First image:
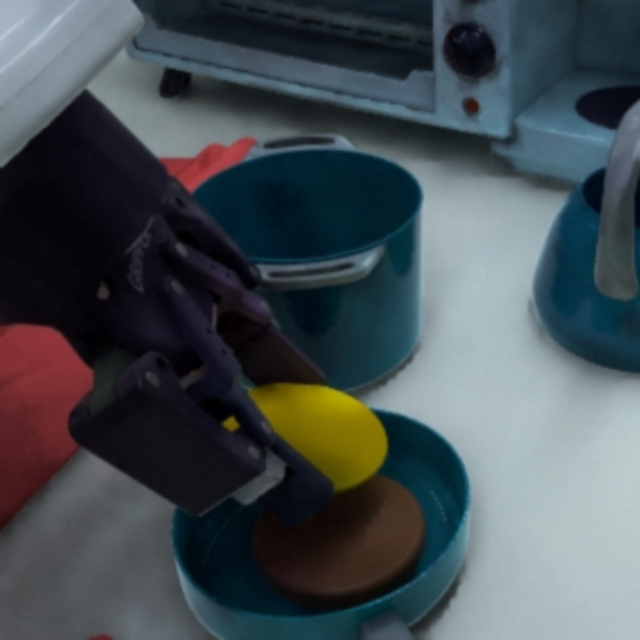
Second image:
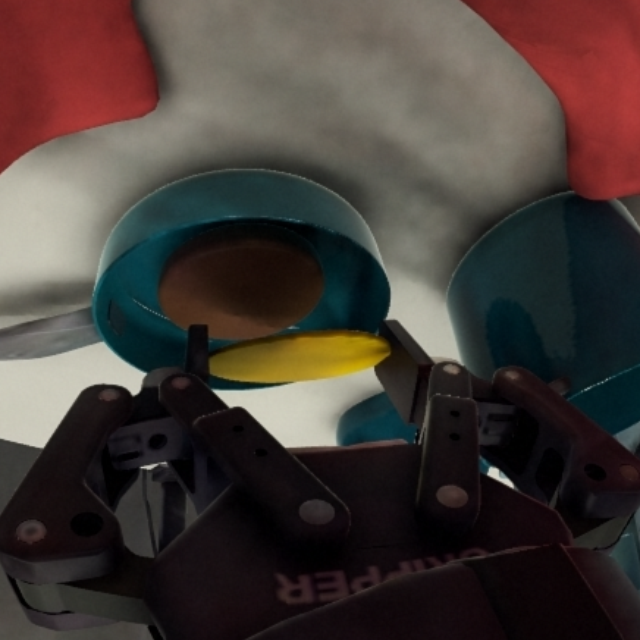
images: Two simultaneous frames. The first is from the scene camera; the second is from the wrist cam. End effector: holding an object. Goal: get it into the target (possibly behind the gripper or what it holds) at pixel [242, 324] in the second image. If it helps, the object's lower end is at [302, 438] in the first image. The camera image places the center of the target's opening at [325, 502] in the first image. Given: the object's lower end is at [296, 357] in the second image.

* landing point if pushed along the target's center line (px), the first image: [306, 473]
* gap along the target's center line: 18 mm
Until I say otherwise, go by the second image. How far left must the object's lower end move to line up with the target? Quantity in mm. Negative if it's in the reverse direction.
19
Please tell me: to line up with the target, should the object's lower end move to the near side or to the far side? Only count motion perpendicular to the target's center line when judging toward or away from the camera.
far side
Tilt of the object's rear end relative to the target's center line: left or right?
left
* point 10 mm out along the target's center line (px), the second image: [243, 347]
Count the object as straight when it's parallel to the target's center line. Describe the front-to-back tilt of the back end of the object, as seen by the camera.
Leaning away from the camera
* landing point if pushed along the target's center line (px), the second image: [291, 313]
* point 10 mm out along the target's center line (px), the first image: [323, 483]
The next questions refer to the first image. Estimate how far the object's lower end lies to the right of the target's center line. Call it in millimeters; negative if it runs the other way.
-6
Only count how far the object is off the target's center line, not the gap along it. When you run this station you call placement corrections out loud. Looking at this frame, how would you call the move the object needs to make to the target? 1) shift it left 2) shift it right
2
